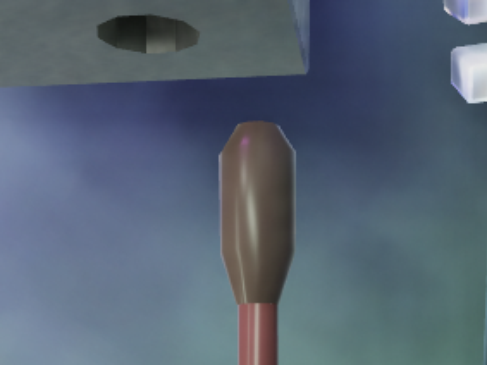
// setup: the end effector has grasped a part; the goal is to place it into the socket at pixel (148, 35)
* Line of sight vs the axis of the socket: 71°
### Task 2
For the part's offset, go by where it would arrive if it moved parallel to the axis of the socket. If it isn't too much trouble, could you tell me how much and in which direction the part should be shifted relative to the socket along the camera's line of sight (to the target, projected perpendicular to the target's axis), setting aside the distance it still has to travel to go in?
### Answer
3 mm away from the camera
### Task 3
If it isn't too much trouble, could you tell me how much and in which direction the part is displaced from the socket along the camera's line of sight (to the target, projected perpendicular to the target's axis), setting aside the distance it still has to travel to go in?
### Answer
3 mm toward the camera
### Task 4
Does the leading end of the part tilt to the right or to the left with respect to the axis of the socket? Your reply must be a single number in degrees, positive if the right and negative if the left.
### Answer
0
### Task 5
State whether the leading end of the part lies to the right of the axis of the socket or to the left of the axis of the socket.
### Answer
Right
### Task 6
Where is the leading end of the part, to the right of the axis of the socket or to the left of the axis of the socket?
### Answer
Right
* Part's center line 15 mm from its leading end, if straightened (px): (256, 261)
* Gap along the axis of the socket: 0.010 m
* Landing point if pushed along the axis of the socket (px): (257, 29)
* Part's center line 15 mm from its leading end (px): (257, 261)
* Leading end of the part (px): (257, 126)
